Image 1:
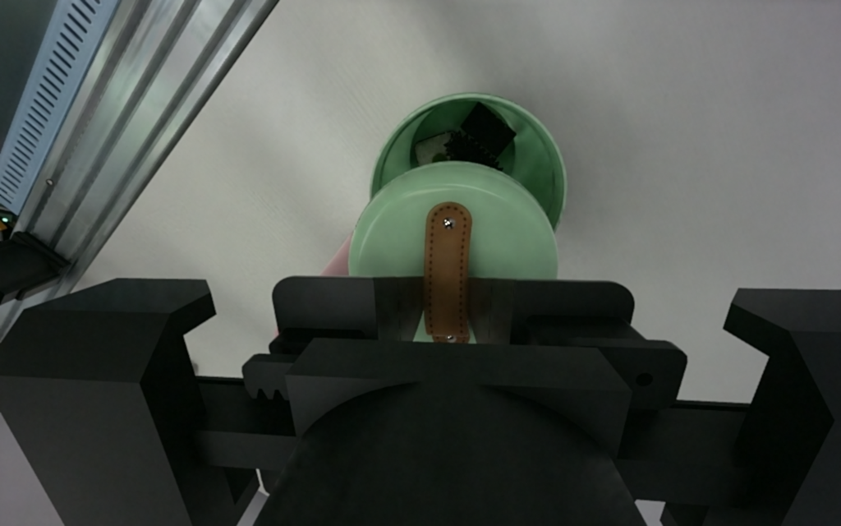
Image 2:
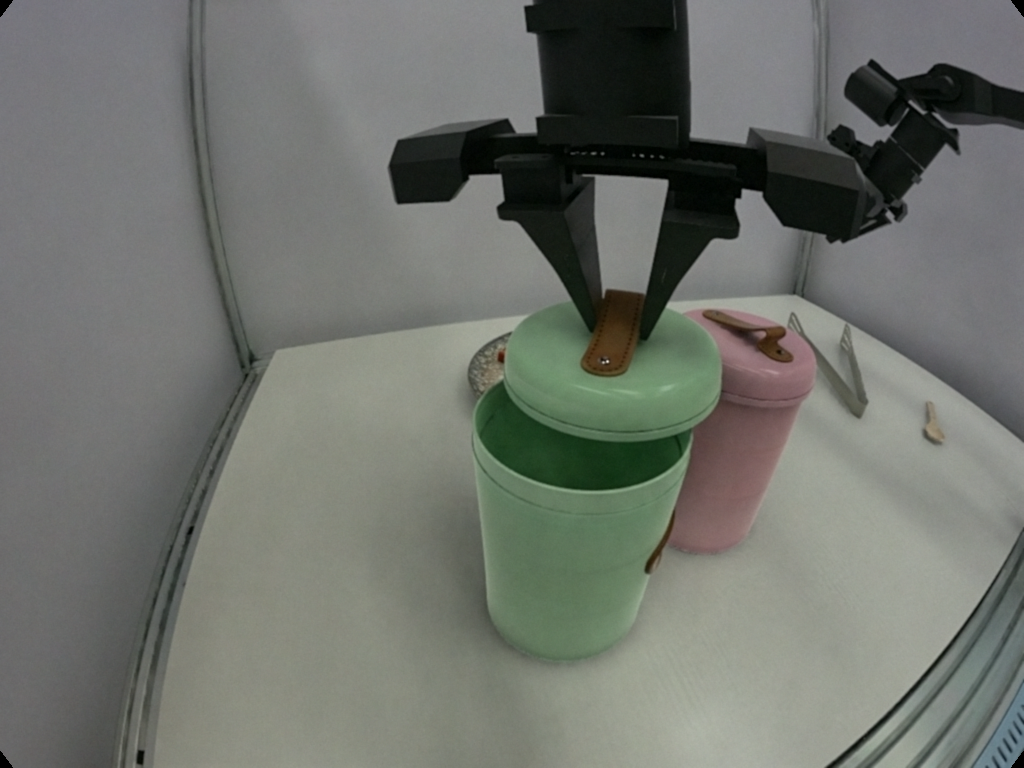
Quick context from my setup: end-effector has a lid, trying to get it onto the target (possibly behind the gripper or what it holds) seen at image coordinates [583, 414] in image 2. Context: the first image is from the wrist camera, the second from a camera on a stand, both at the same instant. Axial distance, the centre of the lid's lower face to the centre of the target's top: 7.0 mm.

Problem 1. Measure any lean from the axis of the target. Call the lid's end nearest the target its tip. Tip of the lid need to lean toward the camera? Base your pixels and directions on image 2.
Yes
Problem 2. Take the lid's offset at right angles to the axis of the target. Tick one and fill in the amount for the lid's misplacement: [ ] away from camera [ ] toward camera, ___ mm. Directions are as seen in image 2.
Away from camera, 31 mm
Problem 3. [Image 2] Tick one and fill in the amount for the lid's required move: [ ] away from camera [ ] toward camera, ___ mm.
Toward camera, 31 mm
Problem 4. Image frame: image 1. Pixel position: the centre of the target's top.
(464, 205)
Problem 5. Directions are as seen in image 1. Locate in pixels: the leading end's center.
(449, 264)
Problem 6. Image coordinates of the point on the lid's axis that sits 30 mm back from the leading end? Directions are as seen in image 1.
(450, 292)
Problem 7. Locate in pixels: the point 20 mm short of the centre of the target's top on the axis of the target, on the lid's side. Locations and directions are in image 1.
(464, 218)
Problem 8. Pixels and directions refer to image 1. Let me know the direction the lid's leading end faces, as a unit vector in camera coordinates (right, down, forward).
[0.09, -0.43, 0.90]
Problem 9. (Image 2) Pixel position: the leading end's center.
(612, 371)
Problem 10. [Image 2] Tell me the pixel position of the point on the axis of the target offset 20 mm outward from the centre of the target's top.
(586, 376)
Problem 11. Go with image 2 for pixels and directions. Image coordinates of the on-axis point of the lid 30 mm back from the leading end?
(616, 318)
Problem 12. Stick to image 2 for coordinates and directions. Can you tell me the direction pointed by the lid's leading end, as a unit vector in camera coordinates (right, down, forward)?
[0.06, 0.84, 0.54]
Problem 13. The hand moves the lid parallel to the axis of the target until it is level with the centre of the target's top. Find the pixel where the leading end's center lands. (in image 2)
(611, 383)
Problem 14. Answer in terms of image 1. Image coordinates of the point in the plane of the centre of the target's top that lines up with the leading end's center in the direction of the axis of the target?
(450, 259)
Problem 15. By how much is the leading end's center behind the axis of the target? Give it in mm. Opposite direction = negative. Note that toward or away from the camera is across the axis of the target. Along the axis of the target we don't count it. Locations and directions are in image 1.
32
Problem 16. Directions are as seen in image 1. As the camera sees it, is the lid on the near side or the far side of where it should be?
the far side
